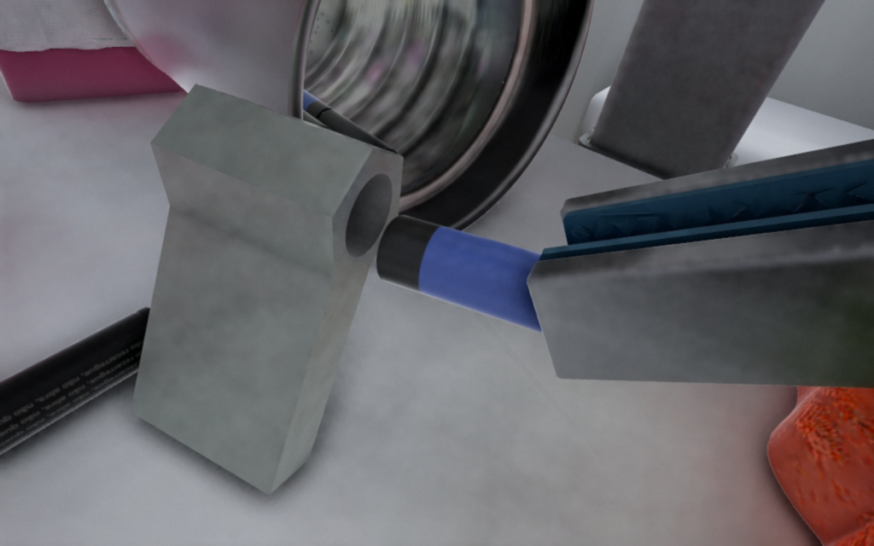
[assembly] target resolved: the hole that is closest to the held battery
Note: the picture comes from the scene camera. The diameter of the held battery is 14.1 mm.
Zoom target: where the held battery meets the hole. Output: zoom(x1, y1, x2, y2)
zoom(260, 110, 550, 400)
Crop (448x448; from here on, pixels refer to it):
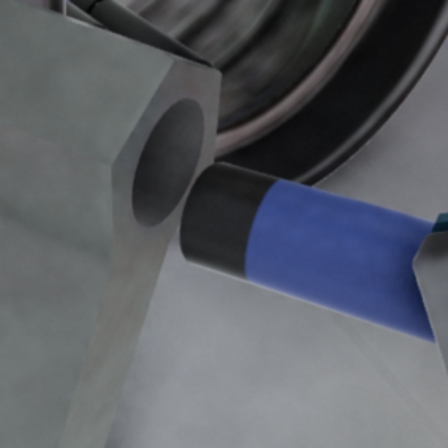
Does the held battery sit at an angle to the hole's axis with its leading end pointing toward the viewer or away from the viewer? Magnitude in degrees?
away, 3°
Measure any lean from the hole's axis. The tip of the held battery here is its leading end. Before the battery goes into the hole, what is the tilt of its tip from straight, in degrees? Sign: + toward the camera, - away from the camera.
-3°
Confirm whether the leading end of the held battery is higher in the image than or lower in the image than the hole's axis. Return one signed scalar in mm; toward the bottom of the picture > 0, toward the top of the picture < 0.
+4.3
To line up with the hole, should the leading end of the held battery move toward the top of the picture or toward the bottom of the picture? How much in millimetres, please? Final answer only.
up, 4.3 mm
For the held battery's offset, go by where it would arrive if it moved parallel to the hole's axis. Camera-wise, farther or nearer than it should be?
Farther
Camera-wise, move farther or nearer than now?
Nearer
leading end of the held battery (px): [194, 209]
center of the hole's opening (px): [170, 164]
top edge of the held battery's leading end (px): [209, 161]
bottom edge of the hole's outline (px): [144, 227]
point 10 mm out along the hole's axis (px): [238, 191]
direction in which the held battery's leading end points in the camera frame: [-0.91, -0.29, 0.28]
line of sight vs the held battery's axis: 67°
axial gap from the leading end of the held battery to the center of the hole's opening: 4.0 mm
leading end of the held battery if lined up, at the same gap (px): [197, 174]
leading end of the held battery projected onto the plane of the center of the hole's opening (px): [169, 198]
